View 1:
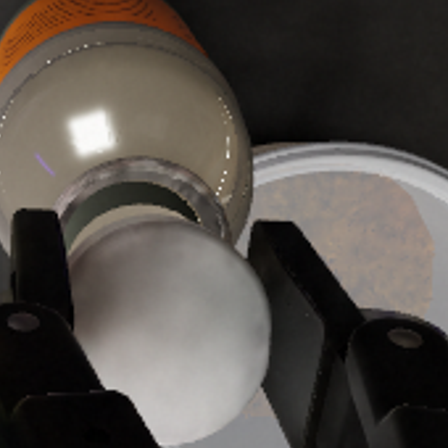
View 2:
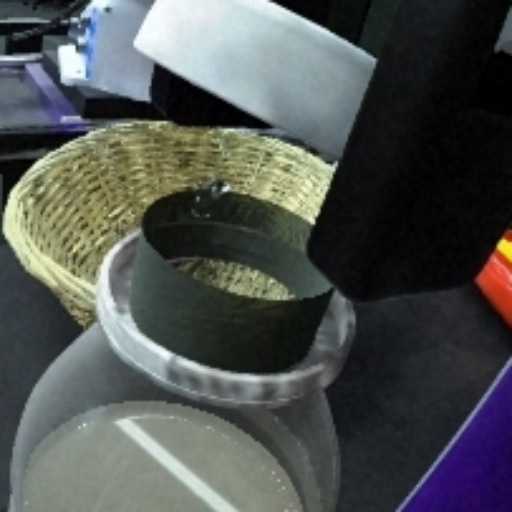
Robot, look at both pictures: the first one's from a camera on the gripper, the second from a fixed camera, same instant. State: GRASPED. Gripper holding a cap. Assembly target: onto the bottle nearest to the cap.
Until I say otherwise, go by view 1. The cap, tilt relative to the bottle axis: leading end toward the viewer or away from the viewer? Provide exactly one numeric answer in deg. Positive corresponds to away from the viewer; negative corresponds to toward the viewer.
15.3

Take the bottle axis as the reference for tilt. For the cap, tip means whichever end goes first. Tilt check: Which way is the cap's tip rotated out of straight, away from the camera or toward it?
The tip is rotated 15.3° away from the camera.

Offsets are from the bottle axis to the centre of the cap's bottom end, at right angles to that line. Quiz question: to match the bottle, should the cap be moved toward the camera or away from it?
Toward it

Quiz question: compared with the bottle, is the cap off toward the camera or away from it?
Away from it
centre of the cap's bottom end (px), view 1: [153, 323]
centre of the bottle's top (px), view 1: [139, 256]
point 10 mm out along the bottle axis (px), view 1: [145, 280]
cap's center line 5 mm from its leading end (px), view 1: [157, 330]
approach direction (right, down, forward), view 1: [0.04, -0.37, 0.93]
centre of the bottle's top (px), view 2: [234, 286]
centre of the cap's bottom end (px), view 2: [279, 112]
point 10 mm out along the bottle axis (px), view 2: [253, 221]
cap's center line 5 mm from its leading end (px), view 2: [301, 74]
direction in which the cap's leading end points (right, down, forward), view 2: [-0.43, 0.73, 0.53]
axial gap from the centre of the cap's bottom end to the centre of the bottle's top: 24 mm
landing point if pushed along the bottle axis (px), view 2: [228, 286]
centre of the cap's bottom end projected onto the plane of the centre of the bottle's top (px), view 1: [138, 260]
